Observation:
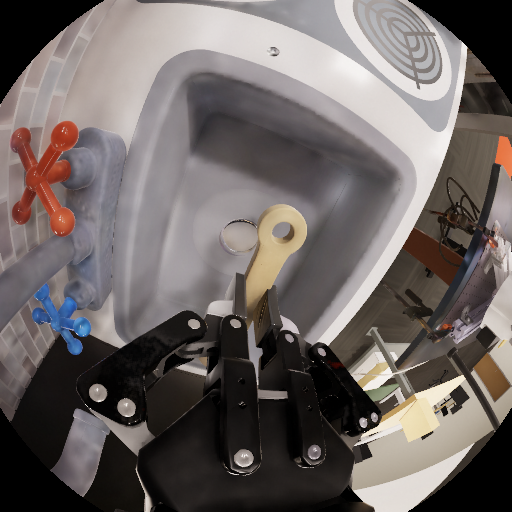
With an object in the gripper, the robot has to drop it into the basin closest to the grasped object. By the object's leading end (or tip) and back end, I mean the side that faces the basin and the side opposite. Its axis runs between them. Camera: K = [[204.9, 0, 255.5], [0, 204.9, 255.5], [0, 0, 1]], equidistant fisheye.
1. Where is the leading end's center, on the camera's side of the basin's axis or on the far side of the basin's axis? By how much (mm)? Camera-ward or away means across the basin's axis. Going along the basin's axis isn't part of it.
far side, 24.8 mm
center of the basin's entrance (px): (240, 277)
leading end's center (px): (241, 308)
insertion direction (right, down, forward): [-0.06, -0.46, 0.89]
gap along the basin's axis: 3.8 mm
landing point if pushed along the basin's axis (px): (241, 305)
